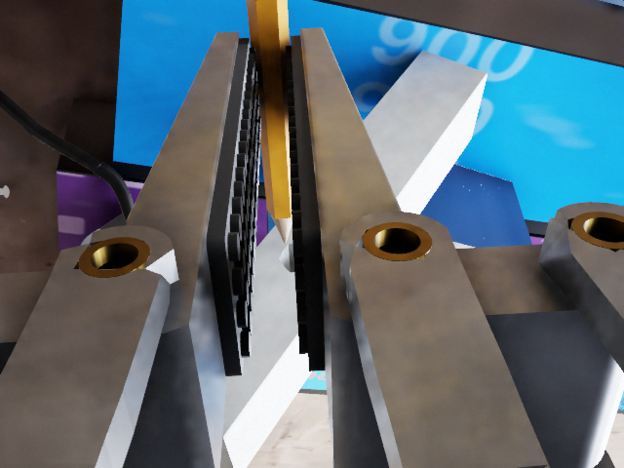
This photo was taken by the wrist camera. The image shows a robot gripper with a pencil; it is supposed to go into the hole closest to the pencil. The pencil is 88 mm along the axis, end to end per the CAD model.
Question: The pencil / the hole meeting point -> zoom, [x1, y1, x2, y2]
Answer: [210, 160, 360, 310]
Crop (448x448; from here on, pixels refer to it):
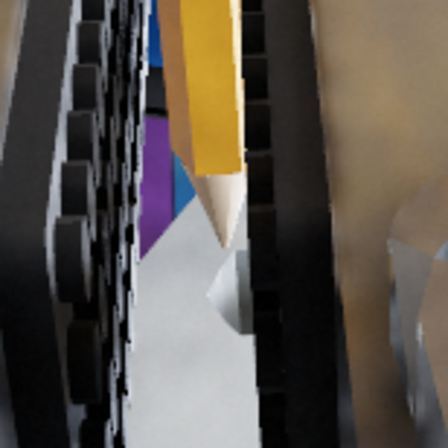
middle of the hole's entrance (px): [267, 291]
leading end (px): [225, 246]
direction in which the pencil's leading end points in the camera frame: [0.02, 0.69, 0.72]
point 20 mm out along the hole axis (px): [259, 144]
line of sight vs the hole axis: 35.1 degrees
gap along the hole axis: 2.1 mm
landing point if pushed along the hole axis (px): [226, 260]
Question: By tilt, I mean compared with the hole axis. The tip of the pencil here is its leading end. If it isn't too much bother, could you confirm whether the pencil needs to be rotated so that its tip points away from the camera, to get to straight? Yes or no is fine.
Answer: Yes
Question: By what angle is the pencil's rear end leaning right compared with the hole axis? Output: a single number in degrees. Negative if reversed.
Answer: 0.1
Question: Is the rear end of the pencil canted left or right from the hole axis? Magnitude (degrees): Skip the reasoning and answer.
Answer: right, 0.1 degrees
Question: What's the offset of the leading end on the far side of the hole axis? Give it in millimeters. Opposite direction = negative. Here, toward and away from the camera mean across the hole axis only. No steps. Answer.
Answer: 3.6
